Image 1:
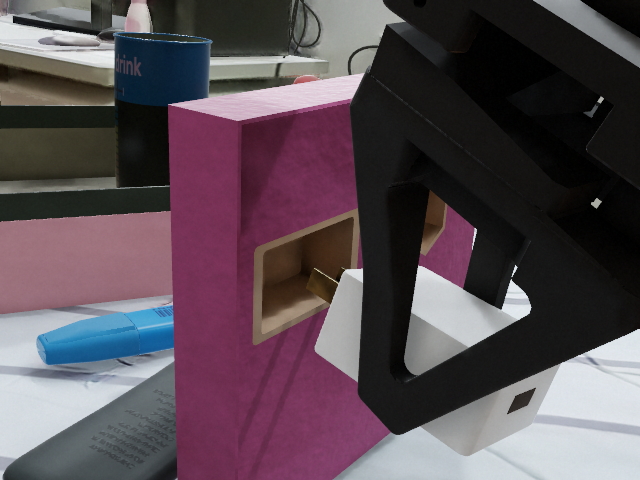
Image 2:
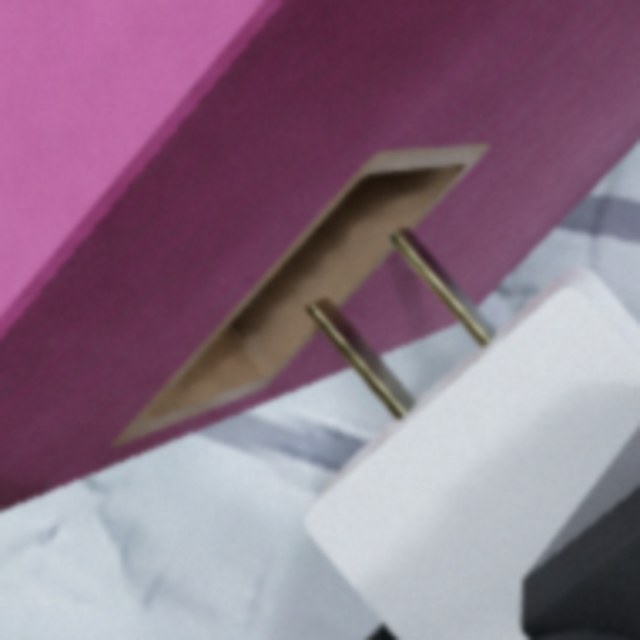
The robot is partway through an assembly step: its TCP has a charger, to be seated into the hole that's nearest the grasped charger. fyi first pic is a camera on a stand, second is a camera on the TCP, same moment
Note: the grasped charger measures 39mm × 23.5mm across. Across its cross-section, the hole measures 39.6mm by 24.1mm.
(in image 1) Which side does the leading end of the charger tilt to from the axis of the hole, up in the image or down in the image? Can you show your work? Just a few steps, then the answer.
Leading end at x=324, y=276
50 mm back along its center line: x=469, y=367
If it were straight, that would be at x=483, y=334
The difference has a component of 35.7 px down in the image
At about 4.04 px/mm, that's 35.7 / 4.04 = 8.8 mm
Its rear end leans asin(8.8 / 50) = 10° that way, so its leading end points up in the image
So: up
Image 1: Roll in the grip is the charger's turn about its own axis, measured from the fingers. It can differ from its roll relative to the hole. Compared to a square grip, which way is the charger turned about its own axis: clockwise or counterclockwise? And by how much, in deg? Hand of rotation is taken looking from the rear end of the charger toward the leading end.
10 degrees clockwise
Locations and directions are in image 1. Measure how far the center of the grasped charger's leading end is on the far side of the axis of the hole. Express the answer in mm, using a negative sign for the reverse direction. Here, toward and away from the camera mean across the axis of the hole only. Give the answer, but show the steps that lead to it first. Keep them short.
Image 1: leading end at x=324, y=276, hole at x=310, y=272
Image 2: leading end at x=355, y=266, hole at x=312, y=287
Let g be the gap along the axis, d the offset away from image 1's camera, and s the offset downward in image 1
s ≈ -0.3 mm
In image 1 it looks 4.2 mm out along the axis: 0.83 g + 0.56 d = 4.2
In image 2 it looks 5.2 mm across the axis (right is positive): 1.0 d + 0.03 s = 5.2
Solving: g = 1.5 mm, d = 5.2 mm
So: 5.2
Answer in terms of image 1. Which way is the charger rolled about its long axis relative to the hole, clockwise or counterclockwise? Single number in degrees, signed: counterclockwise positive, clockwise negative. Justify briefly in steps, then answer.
Across its leading end, its midline runs from x=320, y=286 to x=327, y=266
Matched to the hole, that would run from x=322, y=286 to x=326, y=266
So it's rolled about 15° clockwise
So: -15
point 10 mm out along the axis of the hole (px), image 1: x=338, y=283
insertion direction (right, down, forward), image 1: [-0.78, -0.26, 0.56]
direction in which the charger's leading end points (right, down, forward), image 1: [-0.72, -0.42, 0.56]
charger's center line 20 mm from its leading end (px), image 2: x=468, y=398
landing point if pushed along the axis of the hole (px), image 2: x=347, y=257
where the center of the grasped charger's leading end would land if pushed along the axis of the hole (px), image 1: x=320, y=275
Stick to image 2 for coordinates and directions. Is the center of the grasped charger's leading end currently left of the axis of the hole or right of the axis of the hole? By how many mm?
5.2 mm right
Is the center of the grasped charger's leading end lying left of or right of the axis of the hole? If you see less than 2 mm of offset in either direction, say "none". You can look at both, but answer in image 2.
right
